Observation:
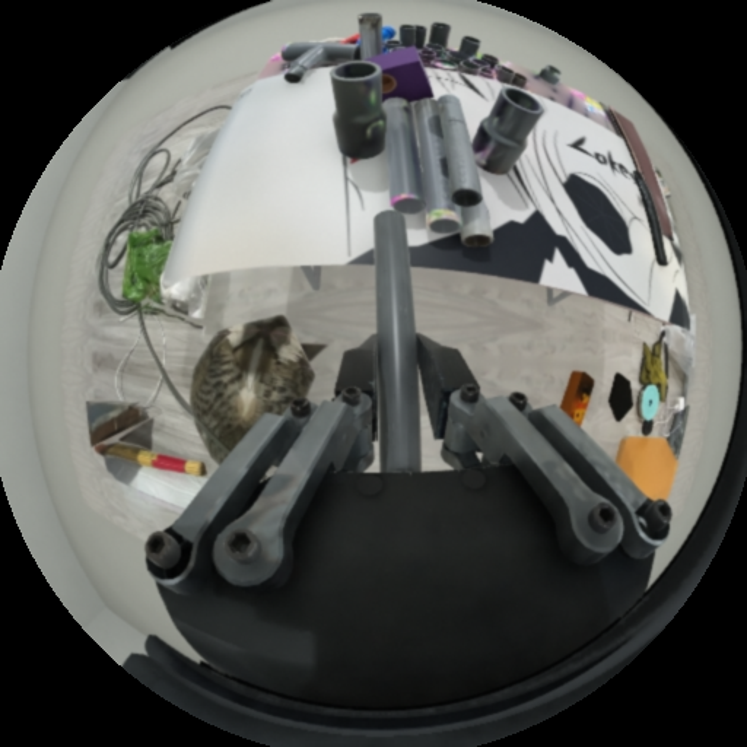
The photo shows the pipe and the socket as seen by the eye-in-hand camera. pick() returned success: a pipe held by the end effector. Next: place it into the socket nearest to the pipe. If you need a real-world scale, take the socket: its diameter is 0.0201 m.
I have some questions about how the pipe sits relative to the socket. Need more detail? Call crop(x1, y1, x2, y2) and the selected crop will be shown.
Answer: crop(190, 20, 560, 390)
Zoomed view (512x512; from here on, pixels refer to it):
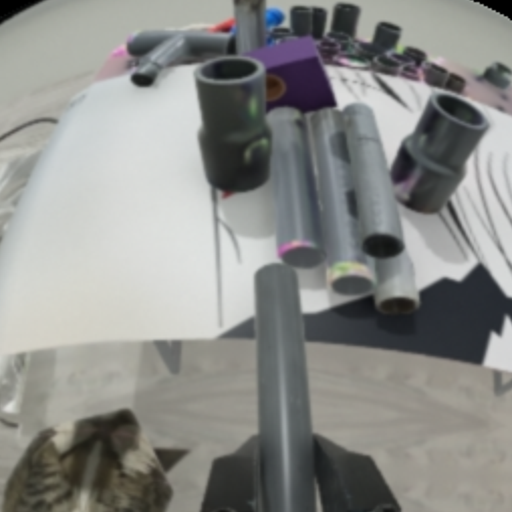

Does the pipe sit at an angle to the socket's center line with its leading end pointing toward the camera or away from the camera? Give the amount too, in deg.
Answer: away, 14°

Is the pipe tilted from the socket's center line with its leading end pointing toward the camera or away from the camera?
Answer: away

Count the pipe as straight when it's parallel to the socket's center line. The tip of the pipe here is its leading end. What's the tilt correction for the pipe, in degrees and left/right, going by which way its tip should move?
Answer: 2° right

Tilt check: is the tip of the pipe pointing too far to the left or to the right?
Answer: left
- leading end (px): x=275, y=277
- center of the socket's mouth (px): x=266, y=87
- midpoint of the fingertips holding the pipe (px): x=285, y=440
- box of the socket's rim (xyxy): [250, 76, 282, 98]
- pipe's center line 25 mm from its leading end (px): x=278, y=321
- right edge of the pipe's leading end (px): x=297, y=276
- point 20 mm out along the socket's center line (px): x=267, y=102
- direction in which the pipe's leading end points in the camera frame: [-0.02, -0.98, 0.19]

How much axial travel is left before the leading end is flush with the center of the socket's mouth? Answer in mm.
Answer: Hard to tell from this far: probably 140 to 169 mm. A closer look would help.
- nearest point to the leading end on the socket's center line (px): x=275, y=276
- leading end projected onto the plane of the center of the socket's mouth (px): x=266, y=89
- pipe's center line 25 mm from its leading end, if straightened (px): x=277, y=328
